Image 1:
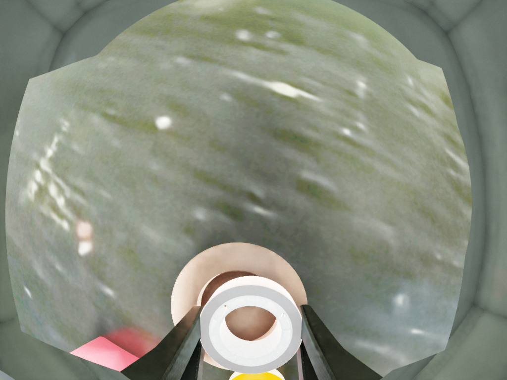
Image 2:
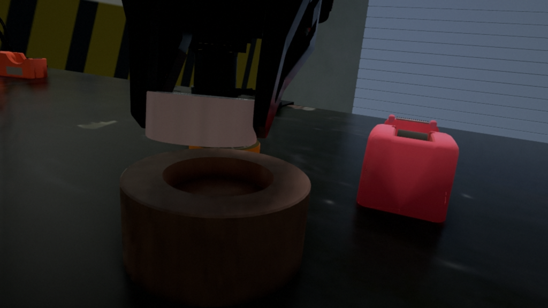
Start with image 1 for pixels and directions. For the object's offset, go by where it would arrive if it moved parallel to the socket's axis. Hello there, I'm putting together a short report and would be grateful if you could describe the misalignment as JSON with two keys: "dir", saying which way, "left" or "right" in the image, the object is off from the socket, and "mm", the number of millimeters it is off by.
{"dir": "right", "mm": 7.7}
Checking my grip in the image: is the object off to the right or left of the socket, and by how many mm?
Right, 7.7 mm
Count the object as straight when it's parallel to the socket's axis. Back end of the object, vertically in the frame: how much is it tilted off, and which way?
7°, down
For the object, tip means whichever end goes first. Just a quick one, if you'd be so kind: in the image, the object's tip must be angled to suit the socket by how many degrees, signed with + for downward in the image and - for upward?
+7°
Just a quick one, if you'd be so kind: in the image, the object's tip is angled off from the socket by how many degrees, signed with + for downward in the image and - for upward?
-7°
